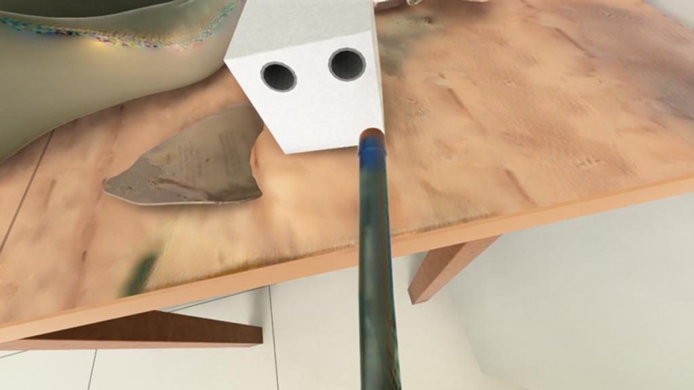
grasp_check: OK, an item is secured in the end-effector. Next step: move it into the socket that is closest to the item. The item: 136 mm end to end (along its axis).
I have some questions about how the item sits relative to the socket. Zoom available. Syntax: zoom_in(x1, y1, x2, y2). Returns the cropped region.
zoom_in(270, 0, 520, 250)
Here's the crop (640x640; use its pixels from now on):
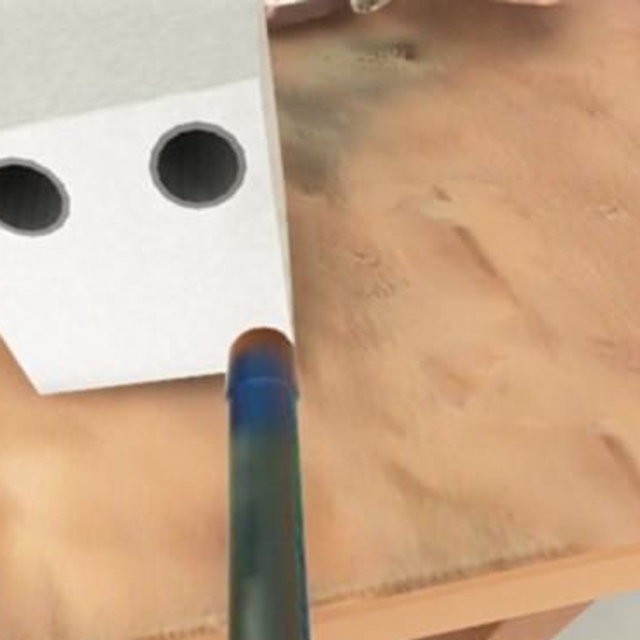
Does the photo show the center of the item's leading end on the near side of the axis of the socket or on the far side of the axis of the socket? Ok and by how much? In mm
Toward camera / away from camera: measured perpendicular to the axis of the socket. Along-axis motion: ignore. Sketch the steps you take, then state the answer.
Leading end at (261, 343), socket at (197, 168)
Gap along the axis ≈ 31.4 mm
Pushed straight in, it lands at (255, 179)
Its miss has a component of 13.2 px to the far side
Scale that way ≈ 6.22 px/mm
Offset = 13.2 / 6.22 = 2.1 mm
So: far side, 2.1 mm
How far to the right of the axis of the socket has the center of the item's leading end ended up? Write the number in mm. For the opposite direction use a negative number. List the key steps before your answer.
Leading end at (261, 343), socket at (197, 168)
Gap along the axis ≈ 31.4 mm
Pushed straight in, it lands at (255, 179)
Its miss has a component of 57.8 px right
Scale that way ≈ 6.89 px/mm
Offset = 57.8 / 6.89 = 8.4 mm
So: 8.4
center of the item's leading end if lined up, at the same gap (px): (193, 331)
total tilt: 0 degrees
